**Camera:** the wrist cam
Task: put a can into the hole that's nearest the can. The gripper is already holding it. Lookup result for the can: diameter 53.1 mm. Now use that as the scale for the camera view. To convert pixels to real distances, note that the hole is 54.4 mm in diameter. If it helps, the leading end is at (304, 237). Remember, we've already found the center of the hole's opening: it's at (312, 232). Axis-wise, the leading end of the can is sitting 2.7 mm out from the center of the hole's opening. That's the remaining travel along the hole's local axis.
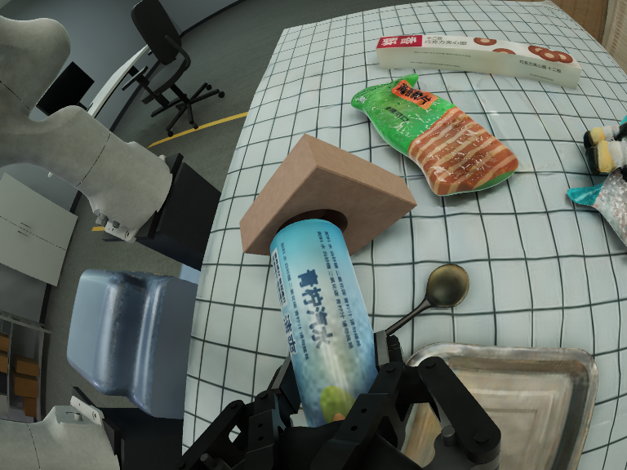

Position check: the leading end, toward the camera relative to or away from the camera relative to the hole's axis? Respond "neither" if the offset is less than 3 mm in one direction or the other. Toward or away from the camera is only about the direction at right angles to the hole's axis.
neither
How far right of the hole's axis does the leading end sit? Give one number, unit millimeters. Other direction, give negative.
-6.1
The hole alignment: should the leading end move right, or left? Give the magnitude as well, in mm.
right, 6.1 mm
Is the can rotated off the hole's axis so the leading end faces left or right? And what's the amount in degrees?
right, 1.0°
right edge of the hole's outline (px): (347, 222)
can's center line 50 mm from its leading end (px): (321, 302)
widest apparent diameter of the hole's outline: 74 px
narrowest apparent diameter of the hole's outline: 38 px
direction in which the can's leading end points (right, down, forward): [-0.23, -0.84, 0.49]
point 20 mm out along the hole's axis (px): (318, 255)
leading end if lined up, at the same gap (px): (313, 235)
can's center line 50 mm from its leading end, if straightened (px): (322, 302)
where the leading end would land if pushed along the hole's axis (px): (304, 234)
